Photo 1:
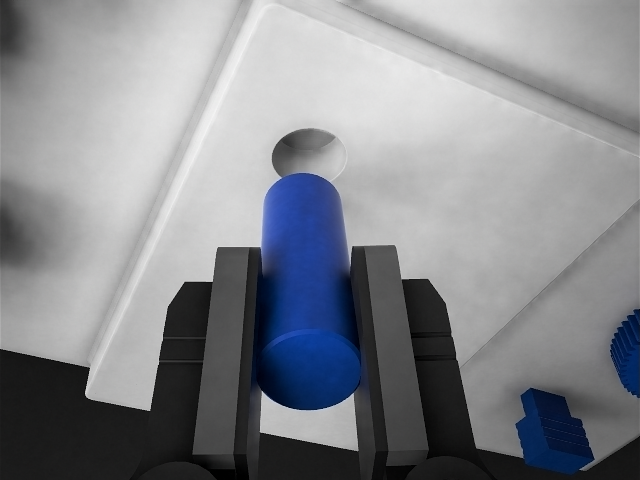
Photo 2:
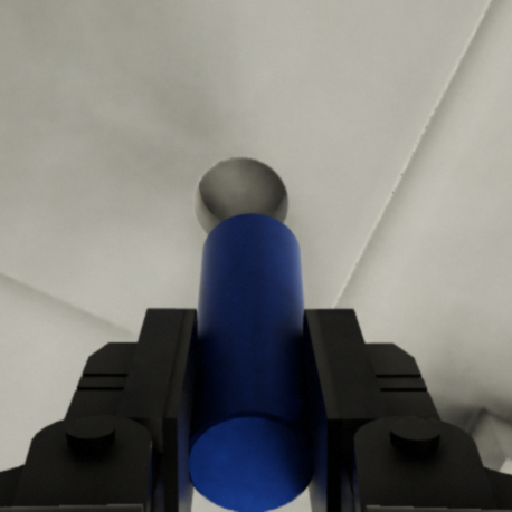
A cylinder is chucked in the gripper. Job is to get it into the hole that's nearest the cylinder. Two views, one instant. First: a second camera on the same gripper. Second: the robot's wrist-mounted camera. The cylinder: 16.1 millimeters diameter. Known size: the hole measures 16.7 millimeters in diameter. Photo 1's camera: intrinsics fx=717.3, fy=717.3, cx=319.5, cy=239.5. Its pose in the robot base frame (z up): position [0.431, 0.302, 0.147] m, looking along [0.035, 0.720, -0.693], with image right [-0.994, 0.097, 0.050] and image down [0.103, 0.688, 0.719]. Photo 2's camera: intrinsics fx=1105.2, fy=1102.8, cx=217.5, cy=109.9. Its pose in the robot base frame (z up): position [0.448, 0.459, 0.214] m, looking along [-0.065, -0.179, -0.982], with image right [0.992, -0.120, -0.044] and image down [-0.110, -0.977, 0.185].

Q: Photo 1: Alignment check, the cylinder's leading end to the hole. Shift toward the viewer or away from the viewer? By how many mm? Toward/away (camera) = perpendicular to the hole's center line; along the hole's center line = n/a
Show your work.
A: Photo 1: leading end at (302, 206), hole at (309, 158)
Photo 2: leading end at (251, 254), hole at (240, 203)
Let g be the gap along the axis, d the offset away from photo 1's camera, and s the offset to the right in photo 1
s ≈ -2.0 mm
In photo 1 it looks 9.7 mm out along the axis: 0.64 g + 0.77 d + 0.01 s = 9.7
In photo 2 it looks 8.3 mm out along the axis: 0.27 g - 0.96 d + 0.13 s = 8.3
Solving: g = 19.4 mm, d = -3.5 mm
=> 3.5 mm away
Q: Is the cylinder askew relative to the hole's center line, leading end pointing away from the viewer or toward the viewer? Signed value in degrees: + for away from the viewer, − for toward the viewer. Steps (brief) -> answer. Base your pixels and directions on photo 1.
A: If it were straight, the cylinder would be seen about 43° from end-on
It's seen about 30° from end-on
Its back end leans 43 - 30 = 13° toward the viewer, so its leading end points away from the viewer
=> 13
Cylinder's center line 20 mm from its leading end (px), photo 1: (304, 261)
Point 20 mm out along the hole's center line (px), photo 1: (313, 220)
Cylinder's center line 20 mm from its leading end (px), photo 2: (250, 326)
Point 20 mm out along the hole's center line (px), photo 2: (237, 235)
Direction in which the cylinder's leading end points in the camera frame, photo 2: [0.03, -0.41, 0.91]
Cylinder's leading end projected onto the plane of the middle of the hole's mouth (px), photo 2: (252, 221)
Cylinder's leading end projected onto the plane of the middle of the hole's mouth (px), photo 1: (299, 147)
